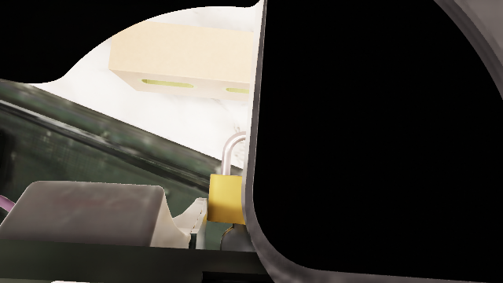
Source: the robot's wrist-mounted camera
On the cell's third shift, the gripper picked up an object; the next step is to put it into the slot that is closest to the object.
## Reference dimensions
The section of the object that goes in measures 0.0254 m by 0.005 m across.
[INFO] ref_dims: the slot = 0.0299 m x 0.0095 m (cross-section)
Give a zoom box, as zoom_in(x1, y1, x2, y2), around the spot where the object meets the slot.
zoom_in(100, 43, 340, 283)
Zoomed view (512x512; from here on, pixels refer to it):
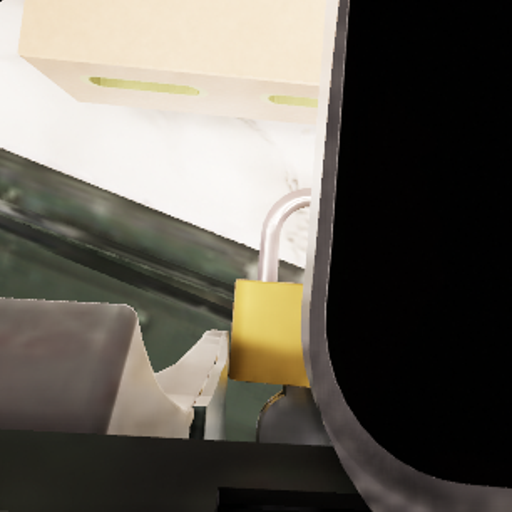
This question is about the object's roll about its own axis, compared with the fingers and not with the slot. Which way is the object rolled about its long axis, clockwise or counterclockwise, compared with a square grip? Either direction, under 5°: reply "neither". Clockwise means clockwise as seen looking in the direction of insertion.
Counterclockwise
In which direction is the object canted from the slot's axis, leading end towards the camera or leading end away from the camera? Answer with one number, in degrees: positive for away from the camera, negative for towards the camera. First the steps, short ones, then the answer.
If it were straight, the object would be seen about 83° from end-on
It's seen about 82° from end-on
Its back end leans 83 - 82 = 1° towards the camera, so its leading end points away from the camera
Final answer: 1
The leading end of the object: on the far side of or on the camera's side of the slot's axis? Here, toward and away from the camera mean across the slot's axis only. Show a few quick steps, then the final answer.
Leading end at (314, 187), slot at (322, 104)
Gap along the axis ≈ 24.6 mm
Pushed straight in, it lands at (322, 92)
Its miss has a component of 11.4 px towards the camera
Scale that way ≈ 1.0 px/mm
Offset = 11.4 / 1.0 = 11.4 mm
Final answer: Camera's side
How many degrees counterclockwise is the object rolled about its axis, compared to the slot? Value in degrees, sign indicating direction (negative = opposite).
7
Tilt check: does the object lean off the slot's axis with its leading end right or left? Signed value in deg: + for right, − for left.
-1
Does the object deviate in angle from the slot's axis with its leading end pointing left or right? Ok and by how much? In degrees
1° left
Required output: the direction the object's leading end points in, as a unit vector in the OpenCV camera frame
[0.07, -0.99, 0.11]
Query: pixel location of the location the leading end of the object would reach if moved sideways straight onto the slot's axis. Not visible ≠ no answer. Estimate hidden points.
(314, 192)
